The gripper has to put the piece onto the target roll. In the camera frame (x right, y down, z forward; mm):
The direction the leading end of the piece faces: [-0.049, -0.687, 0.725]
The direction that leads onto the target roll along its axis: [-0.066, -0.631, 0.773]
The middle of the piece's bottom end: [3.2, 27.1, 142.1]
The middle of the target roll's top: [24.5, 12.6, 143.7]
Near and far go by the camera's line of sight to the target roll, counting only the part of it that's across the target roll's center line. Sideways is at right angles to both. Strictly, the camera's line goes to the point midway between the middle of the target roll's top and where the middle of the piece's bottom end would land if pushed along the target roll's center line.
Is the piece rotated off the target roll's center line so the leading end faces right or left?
Right
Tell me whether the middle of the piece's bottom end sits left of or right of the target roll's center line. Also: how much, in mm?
Left, 23.4 mm
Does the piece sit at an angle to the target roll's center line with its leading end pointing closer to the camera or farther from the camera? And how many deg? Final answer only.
Closer, 4°
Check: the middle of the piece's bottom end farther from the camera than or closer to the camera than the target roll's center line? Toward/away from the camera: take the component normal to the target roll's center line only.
Farther
